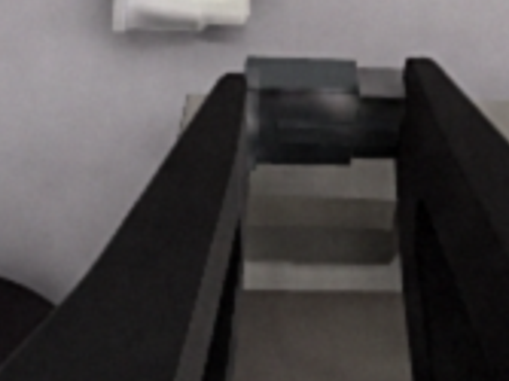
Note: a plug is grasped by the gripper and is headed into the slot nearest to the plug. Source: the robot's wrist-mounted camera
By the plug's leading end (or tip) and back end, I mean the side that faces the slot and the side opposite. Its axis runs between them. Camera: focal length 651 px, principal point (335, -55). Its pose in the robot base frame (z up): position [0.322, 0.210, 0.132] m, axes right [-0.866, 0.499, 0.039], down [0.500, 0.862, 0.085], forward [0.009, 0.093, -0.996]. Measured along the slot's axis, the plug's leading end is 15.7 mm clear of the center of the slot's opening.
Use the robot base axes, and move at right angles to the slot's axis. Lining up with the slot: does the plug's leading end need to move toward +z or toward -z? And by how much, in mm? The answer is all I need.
+z, 0.4 mm
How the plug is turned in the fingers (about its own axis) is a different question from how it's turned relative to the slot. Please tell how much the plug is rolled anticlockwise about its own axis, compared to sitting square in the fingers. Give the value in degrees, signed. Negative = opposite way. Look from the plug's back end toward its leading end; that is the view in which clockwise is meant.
0
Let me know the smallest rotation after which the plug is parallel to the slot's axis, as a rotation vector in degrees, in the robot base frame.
[-5, 4, 1]
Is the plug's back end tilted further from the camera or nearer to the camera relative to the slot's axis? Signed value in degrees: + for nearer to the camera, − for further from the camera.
-7
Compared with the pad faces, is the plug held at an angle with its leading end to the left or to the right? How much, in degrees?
Left, 1°
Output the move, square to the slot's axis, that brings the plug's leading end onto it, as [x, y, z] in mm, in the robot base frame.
[0.0, 0.2, 0.4]
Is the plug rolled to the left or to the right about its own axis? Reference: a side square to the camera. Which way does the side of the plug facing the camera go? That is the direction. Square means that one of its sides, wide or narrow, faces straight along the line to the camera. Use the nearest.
Right
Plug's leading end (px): (322, 152)
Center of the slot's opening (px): (318, 228)
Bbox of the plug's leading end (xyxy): [241, 130, 401, 171]
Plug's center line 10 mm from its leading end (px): (327, 88)
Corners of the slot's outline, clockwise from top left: (239, 195), (396, 197), (403, 265), (231, 262)
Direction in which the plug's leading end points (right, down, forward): [-0.08, 0.88, 0.47]
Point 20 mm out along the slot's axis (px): (324, 131)
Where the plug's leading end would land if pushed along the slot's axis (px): (317, 225)
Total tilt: 7°
